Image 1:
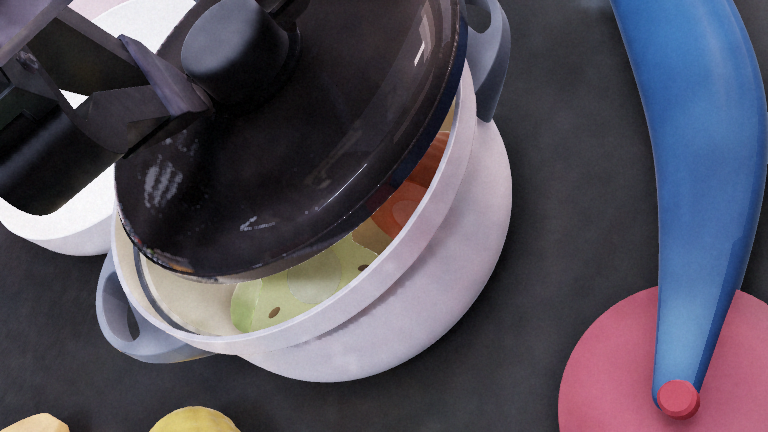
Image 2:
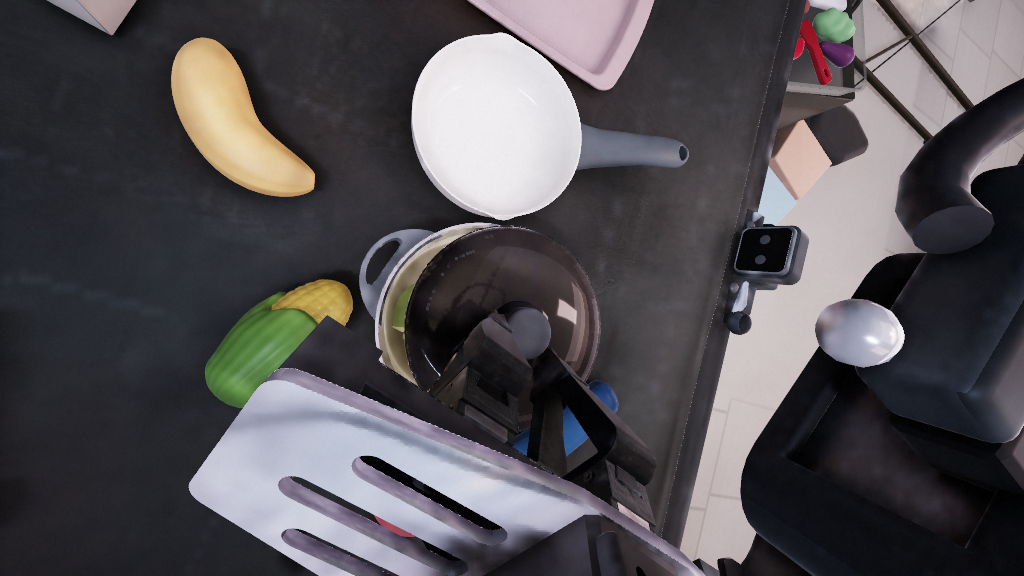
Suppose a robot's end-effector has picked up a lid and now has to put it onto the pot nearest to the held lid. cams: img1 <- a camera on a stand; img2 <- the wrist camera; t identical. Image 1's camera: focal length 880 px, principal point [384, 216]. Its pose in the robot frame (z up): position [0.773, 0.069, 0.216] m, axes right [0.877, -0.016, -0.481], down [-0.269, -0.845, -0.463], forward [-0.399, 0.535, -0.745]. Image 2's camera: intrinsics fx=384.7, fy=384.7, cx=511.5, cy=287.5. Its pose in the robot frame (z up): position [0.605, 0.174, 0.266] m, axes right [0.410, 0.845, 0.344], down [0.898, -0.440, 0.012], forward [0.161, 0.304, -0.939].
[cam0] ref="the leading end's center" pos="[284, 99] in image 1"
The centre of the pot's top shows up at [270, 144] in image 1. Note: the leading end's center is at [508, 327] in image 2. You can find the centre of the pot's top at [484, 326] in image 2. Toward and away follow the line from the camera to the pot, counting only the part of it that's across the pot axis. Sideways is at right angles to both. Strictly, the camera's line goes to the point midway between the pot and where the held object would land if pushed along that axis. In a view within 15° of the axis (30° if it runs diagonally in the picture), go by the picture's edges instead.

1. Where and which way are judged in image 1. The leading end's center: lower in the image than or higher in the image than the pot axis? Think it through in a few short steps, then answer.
Leading end at [284, 99], pot at [270, 144]
Gap along the axis ≈ 3.6 mm
Pushed straight on, it lands at [291, 106]
Its miss has a component of 42.2 px up in the image
Scale that way ≈ 3.56 px/mm
Offset = 42.2 / 3.56 = 11.9 mm
=> Higher

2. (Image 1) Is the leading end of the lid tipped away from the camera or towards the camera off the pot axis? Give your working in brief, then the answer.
Leading end at [284, 99]
20 mm back along its center line: [240, 56]
If it were straight, that would be at [241, 56]
The difference has a component of 1.2 px away from the camera
At about 2.21 px/mm, that's 1.2 / 2.21 = 0.5 mm
Its tail end leans asin(0.5 / 20) = 1° that way, so its leading end points towards the camera
=> Towards
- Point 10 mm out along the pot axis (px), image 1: [249, 125]
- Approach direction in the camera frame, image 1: [0.48, 0.46, 0.74]
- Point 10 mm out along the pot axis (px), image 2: [489, 328]
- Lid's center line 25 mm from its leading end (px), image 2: [524, 331]
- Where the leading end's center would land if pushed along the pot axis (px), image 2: [506, 327]
